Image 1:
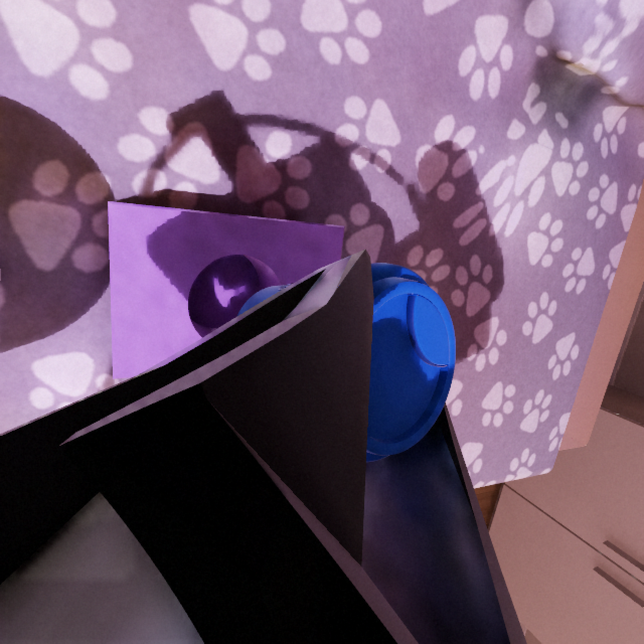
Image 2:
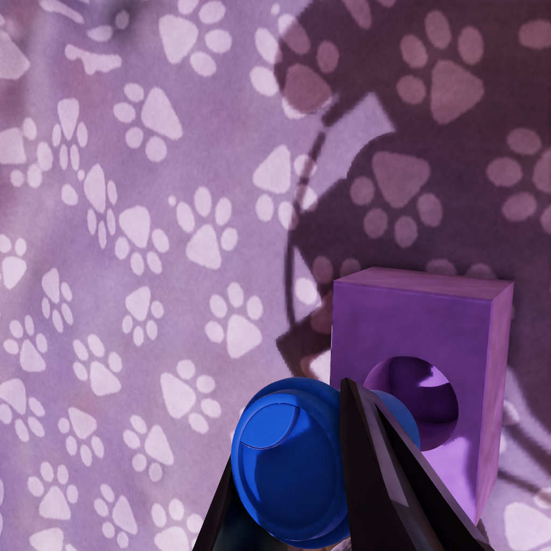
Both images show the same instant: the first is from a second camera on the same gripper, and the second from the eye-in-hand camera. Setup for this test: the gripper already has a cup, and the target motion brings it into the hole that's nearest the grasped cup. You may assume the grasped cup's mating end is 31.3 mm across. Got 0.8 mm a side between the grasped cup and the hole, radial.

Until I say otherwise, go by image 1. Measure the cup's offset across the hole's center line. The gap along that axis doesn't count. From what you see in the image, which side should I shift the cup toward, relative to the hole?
The left

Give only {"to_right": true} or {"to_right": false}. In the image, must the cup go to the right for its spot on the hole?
{"to_right": false}

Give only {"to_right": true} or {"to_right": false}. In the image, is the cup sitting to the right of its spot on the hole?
{"to_right": true}

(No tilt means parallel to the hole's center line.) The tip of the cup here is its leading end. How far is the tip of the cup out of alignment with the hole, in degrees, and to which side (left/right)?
12 degrees, left

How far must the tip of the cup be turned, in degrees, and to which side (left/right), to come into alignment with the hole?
12 degrees, right

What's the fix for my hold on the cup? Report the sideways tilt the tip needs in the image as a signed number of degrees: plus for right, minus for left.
12°

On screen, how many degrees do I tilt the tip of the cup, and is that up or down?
7°, up

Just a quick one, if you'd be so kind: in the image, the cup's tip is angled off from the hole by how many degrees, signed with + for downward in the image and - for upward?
+7°

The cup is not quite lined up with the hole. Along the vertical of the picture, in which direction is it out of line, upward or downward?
Downward

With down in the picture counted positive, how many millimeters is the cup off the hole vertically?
1.7 mm

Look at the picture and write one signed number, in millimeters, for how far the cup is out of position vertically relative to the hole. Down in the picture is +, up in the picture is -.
+1.7 mm
